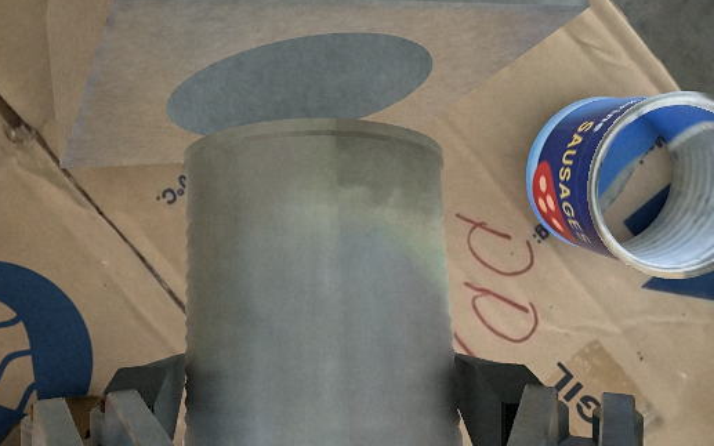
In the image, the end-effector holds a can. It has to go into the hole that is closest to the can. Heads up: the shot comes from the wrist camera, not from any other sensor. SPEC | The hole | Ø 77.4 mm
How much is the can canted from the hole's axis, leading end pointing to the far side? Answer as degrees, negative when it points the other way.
1

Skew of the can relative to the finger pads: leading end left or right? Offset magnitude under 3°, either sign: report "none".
none

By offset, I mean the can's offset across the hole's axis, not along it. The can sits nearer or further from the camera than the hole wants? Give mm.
Further, 7.1 mm.

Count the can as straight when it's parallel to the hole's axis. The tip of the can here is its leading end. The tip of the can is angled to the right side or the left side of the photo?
It is angled to the right side.

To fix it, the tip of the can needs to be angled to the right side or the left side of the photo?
It needs to be angled to the left side.

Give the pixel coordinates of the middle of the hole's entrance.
(299, 93)

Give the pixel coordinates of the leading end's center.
(311, 160)

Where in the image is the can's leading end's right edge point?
(442, 156)

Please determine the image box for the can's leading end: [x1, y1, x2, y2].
[182, 117, 442, 192]

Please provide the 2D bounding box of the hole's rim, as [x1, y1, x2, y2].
[166, 32, 432, 138]

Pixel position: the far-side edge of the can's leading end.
(317, 192)

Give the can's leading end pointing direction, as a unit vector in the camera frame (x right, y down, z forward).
[0.00, -0.96, 0.28]

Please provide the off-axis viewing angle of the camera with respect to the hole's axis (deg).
69°

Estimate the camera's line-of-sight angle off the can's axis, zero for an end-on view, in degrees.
73°

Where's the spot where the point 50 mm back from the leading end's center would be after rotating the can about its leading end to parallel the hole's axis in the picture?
(343, 332)

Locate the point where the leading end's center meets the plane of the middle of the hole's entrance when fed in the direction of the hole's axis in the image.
(300, 101)
